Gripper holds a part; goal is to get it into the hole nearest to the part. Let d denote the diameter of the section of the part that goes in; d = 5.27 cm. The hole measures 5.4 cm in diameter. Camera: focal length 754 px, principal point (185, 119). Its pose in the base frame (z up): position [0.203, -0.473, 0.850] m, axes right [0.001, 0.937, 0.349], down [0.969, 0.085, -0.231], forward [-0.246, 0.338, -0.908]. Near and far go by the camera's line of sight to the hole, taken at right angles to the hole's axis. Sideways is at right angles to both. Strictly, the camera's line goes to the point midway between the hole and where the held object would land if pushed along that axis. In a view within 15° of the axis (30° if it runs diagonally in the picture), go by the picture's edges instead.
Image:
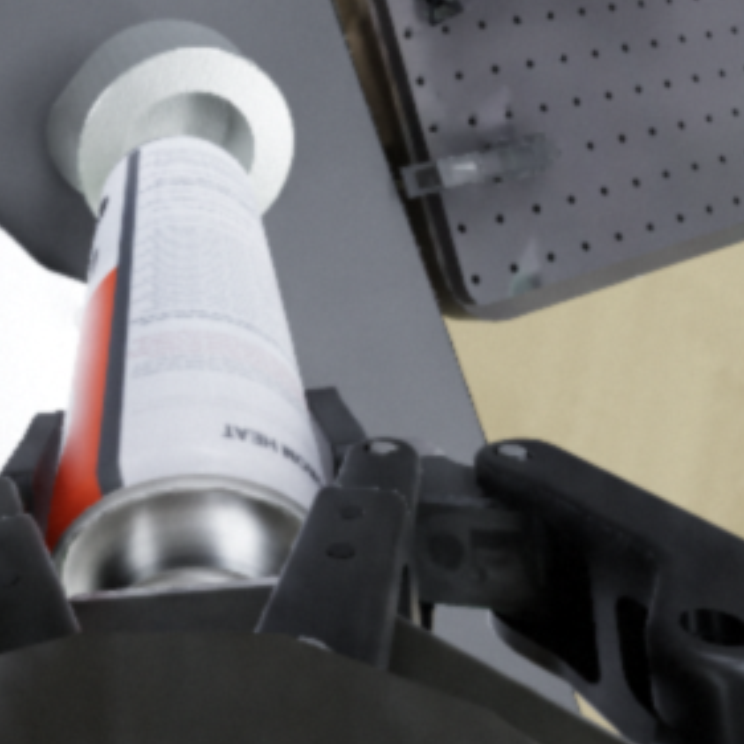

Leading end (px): (177, 203)
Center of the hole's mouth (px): (189, 156)
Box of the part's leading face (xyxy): [102, 134, 252, 268]
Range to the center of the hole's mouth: 29.6 cm
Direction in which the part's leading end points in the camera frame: [-0.03, -0.37, 0.93]
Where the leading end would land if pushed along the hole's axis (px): (156, 160)
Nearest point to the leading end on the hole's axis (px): (215, 199)
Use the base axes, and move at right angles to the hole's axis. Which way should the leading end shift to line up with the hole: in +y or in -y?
+y
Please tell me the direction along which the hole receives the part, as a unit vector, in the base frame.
[-0.56, 0.06, -0.82]
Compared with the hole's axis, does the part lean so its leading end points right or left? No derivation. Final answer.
Right
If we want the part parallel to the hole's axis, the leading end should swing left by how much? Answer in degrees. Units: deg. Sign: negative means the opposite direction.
11
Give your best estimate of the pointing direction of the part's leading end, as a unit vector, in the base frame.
[-0.58, 0.26, -0.77]
